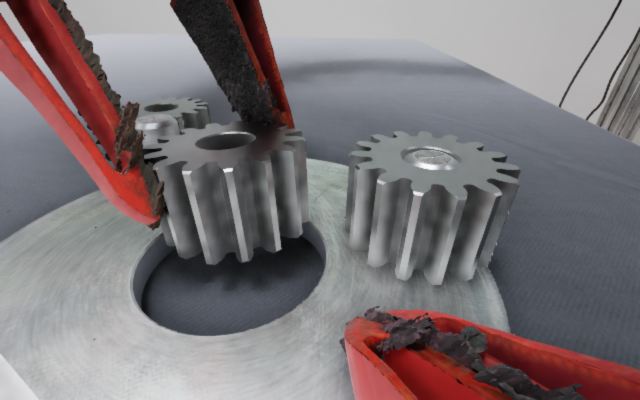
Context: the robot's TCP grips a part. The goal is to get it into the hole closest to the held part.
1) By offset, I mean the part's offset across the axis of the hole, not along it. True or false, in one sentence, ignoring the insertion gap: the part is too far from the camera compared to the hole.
True, it is too far from the camera.
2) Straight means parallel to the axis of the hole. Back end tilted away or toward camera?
away
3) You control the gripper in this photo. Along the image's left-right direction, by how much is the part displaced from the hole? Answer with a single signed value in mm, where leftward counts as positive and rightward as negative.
-3 mm
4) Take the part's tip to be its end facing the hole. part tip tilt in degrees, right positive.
2
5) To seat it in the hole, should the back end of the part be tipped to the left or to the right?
right
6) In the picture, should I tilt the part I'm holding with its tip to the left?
Yes
